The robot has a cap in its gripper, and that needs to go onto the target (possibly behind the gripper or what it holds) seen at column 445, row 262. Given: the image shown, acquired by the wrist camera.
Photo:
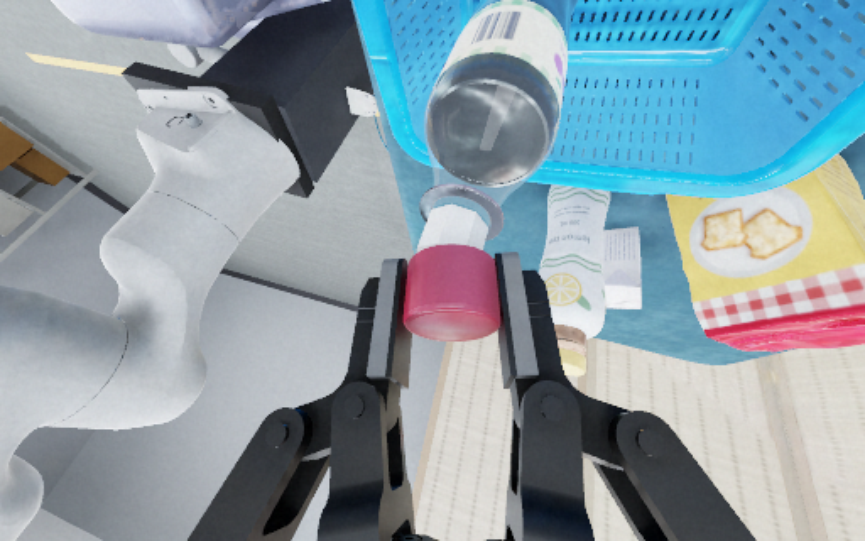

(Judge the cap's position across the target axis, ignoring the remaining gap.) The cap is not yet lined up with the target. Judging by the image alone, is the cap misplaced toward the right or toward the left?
Toward the right
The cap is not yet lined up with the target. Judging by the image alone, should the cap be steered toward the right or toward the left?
Toward the left
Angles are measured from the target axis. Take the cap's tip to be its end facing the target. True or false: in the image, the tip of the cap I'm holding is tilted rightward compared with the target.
False
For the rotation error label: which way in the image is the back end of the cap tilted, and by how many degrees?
Right, 14°
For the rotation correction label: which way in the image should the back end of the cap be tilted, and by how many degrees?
Left, 14°
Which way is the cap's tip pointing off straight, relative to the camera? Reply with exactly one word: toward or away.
away
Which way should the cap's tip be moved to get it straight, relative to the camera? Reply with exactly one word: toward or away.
toward
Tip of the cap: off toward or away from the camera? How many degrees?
Away, 5°
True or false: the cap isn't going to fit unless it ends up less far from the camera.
False
